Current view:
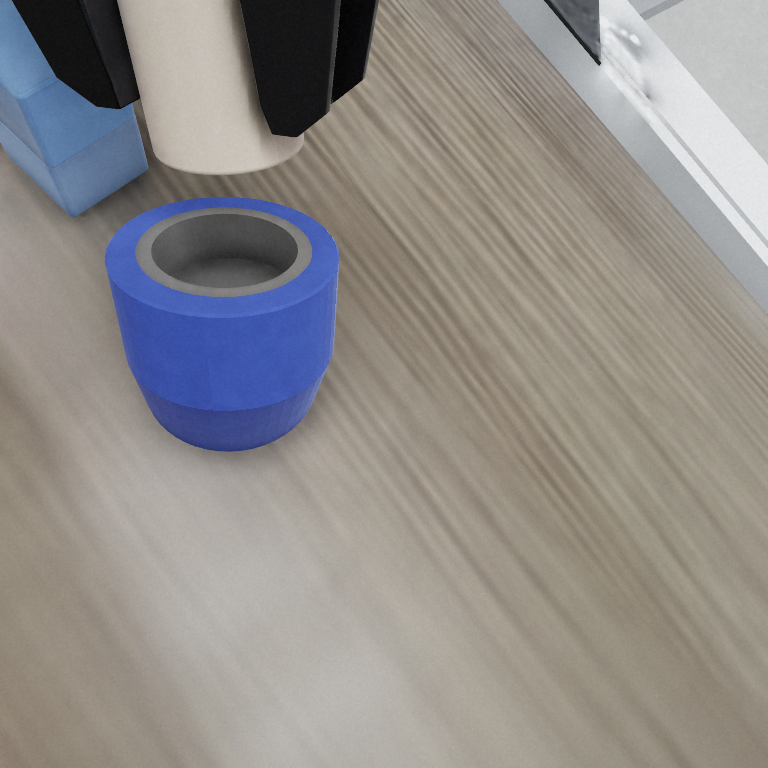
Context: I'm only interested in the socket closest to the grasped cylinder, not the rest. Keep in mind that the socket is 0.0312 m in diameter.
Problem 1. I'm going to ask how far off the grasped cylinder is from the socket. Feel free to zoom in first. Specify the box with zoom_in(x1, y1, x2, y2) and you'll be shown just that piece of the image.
zoom_in(10, 0, 470, 460)
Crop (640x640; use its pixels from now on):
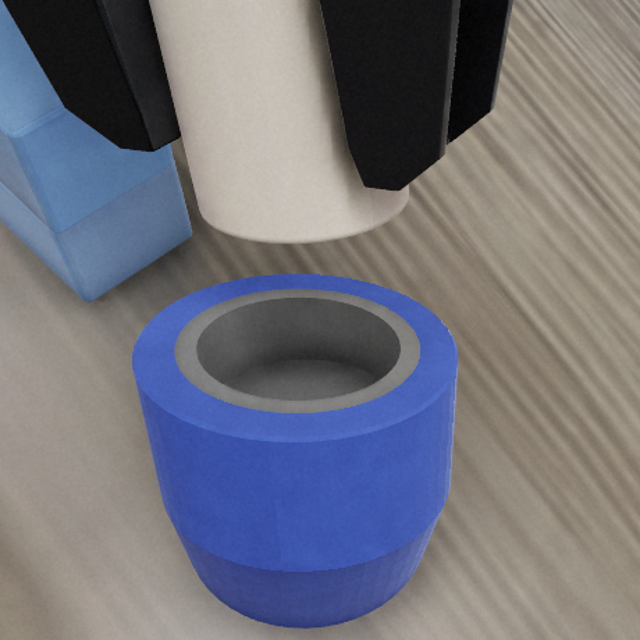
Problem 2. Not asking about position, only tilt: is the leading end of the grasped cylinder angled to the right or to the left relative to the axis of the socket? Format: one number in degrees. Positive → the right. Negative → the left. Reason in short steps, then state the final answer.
Leading end at x=306, y=202
20 mm back along its center line: x=281, y=44
If it were straight, that would be at x=296, y=45
The difference has a component of 15.2 px to the left
At about 8.24 px/mm, that's 15.2 / 8.24 = 1.8 mm
Its back end leans asin(1.8 / 20) = 5° that way, so its leading end points to the right
=> 5
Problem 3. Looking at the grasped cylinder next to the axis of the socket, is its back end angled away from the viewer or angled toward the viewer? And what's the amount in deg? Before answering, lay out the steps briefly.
If it were straight, the grasped cylinder would be seen about 68° from end-on
It's seen about 69° from end-on
Its back end leans 69 - 68 = 1° away from the viewer, so its leading end points toward the viewer
=> 1° away
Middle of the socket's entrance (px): x=300, y=344
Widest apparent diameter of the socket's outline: 204 px
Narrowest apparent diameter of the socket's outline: 103 px
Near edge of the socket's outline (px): x=303, y=400
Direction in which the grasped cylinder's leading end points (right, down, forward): [-0.01, 0.74, 0.67]
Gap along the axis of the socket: 22.8 mm
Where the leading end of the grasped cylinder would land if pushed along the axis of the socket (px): x=315, y=345
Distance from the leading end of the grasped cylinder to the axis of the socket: 2.3 mm
